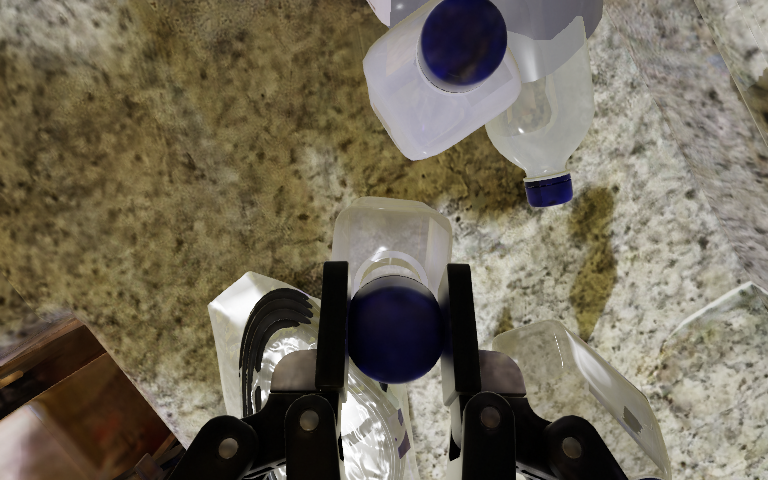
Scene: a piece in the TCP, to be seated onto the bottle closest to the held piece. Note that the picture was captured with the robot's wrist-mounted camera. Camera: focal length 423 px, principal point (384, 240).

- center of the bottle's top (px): (391, 298)
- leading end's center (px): (393, 317)
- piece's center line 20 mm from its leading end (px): (395, 342)
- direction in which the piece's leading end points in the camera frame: [0.00, -0.17, 0.99]
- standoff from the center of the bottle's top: 20.6 mm
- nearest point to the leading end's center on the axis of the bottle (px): (392, 317)
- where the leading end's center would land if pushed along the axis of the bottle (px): (392, 299)
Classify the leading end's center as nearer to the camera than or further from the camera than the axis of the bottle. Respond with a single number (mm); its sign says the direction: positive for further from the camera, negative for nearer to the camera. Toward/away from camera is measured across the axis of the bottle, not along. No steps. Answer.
0.3
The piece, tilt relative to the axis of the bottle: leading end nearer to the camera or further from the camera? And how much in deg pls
nearer, 1 degree
